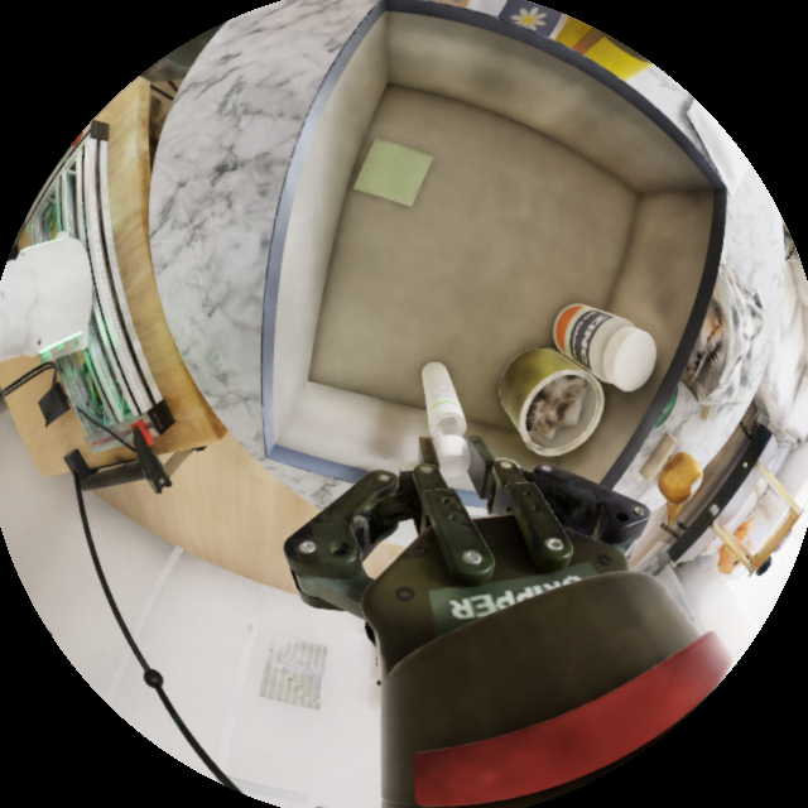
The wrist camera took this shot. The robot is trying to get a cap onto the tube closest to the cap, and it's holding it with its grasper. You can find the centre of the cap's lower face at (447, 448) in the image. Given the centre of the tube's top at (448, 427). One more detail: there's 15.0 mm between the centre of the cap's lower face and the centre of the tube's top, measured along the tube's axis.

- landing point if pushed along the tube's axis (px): (444, 434)
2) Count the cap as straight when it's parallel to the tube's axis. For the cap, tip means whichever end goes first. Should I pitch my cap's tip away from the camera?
Yes.
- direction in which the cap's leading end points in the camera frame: [-0.01, -0.65, 0.76]
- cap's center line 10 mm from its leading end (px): (449, 461)
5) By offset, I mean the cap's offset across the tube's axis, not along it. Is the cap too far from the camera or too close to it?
Too far from the camera, by 4.5 mm.
